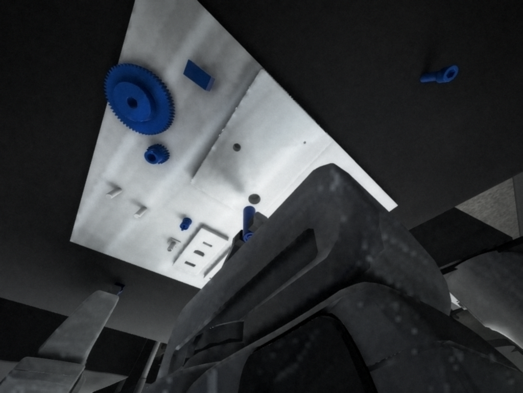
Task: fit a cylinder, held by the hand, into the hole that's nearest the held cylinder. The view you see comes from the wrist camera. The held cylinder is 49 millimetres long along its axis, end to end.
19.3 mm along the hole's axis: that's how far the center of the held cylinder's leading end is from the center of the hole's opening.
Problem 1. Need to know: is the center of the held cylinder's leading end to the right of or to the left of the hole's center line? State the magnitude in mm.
left, 6.0 mm
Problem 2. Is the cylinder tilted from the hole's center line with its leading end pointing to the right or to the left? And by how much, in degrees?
left, 4 deg
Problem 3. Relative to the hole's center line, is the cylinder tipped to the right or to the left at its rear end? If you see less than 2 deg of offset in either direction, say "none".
right
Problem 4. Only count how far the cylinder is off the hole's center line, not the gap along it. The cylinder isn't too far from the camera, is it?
Yes, it is.
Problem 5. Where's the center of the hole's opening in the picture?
[254, 199]
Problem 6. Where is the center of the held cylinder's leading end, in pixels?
[249, 210]
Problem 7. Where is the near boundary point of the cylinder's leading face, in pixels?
[249, 205]
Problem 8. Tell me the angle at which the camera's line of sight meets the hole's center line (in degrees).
31 deg
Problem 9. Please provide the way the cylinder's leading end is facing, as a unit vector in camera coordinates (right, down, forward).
[-0.09, -0.49, 0.86]
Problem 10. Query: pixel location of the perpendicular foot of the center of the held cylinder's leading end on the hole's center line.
[254, 207]
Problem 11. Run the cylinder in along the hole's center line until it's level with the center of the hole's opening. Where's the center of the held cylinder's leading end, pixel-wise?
[249, 202]
